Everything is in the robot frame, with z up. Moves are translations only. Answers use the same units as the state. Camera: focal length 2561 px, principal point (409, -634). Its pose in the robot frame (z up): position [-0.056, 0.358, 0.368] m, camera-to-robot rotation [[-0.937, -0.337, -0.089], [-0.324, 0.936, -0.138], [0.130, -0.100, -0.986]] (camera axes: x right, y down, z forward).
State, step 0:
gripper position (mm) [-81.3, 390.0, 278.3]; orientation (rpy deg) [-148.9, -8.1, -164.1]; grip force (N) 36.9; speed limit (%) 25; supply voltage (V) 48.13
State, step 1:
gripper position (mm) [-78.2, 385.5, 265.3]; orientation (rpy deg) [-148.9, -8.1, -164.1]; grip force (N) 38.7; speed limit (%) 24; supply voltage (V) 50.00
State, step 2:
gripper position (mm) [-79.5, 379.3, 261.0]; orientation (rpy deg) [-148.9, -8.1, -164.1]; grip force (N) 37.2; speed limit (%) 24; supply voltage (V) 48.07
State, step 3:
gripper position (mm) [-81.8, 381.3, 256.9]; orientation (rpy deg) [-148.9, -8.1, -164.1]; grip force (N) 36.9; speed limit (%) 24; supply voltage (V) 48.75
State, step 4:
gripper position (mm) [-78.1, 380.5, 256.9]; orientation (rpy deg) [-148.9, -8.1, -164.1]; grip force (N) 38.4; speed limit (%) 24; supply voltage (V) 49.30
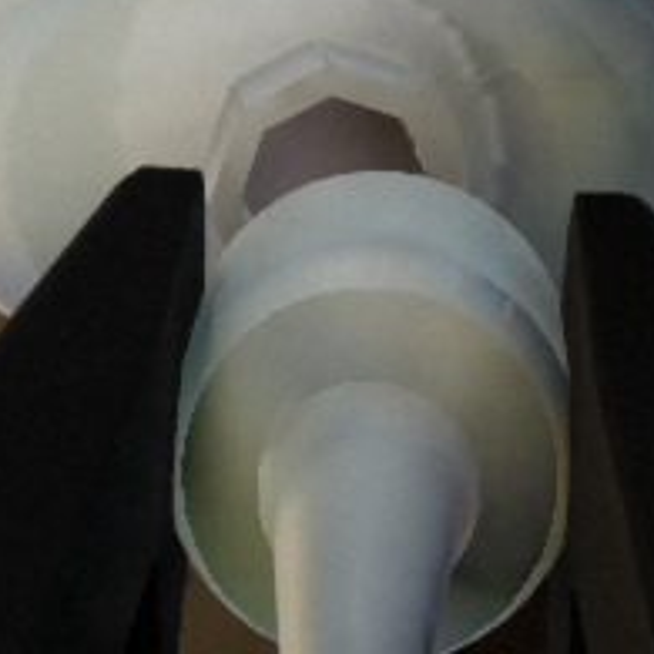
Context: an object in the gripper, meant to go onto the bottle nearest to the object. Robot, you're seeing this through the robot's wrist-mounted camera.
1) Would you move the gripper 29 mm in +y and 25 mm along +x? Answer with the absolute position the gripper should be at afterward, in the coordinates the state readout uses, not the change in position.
[-53.1, 409.5, 256.9]

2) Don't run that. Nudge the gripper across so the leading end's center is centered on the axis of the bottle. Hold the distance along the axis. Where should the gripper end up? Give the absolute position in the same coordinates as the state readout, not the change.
[-76.4, 376.8, 256.9]

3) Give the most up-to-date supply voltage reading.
49.30 V
